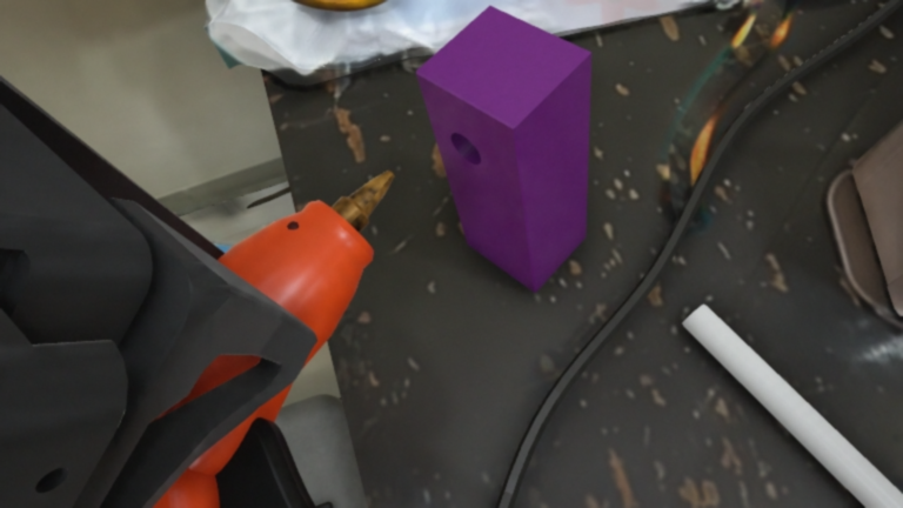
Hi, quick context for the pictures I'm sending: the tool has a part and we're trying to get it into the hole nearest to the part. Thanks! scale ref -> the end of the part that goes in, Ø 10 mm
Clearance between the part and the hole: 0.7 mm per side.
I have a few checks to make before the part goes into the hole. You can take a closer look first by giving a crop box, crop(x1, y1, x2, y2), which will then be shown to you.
crop(250, 20, 500, 270)
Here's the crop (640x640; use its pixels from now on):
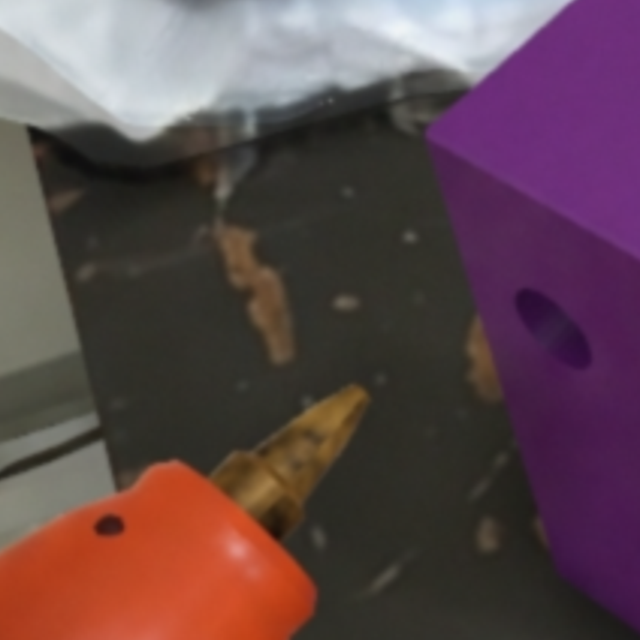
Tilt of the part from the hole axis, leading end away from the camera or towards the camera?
Towards
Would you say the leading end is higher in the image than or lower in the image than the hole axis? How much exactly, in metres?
0.0092 m higher
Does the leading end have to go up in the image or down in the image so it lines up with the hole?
Down
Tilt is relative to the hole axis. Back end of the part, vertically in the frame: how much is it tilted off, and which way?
2.1°, down
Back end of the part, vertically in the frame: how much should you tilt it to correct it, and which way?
2.1°, up
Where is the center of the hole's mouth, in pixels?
(553, 329)
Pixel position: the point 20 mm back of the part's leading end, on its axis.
(228, 526)
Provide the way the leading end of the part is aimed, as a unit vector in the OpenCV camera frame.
[0.66, -0.72, 0.20]
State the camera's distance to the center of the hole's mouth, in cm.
17.1 cm
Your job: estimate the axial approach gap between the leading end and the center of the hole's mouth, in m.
0.0206
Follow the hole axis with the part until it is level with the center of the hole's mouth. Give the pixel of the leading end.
(494, 268)
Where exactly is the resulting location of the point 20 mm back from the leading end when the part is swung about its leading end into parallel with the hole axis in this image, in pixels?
(224, 520)
